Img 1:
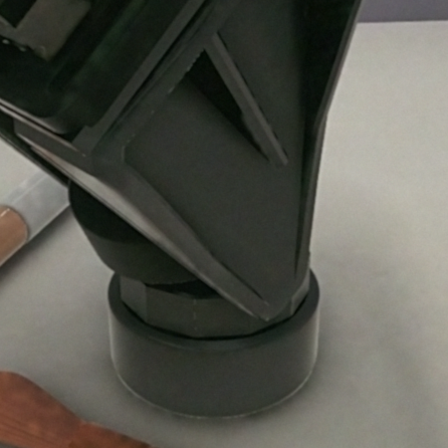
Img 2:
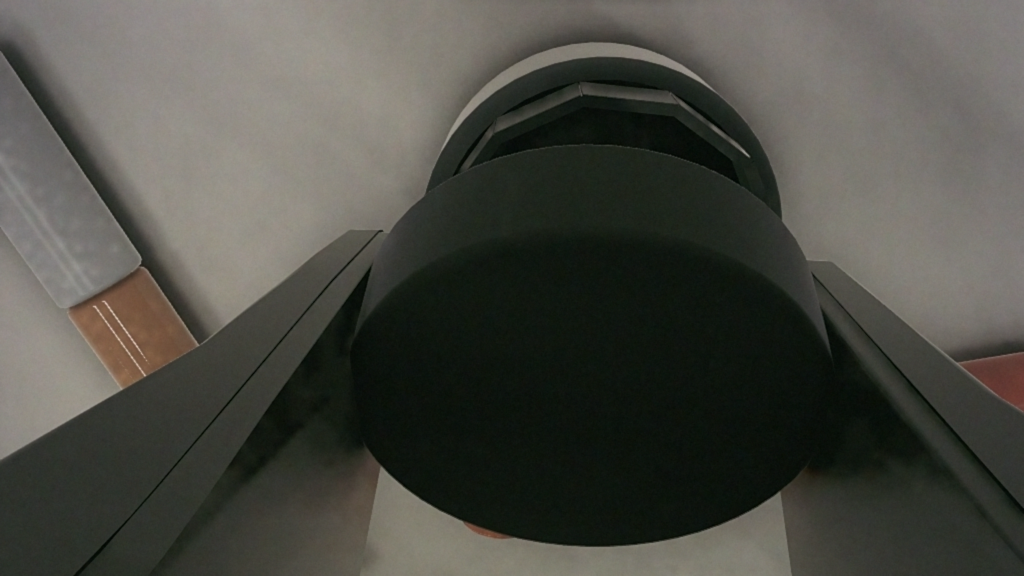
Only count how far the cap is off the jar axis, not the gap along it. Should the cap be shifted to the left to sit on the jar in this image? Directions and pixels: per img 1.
No
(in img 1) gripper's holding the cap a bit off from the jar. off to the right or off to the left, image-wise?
to the left
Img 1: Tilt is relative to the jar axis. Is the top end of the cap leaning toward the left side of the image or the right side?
Left side
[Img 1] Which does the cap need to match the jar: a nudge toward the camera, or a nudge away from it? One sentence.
It needs a nudge toward the camera.
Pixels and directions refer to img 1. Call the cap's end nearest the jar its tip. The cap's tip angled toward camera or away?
away
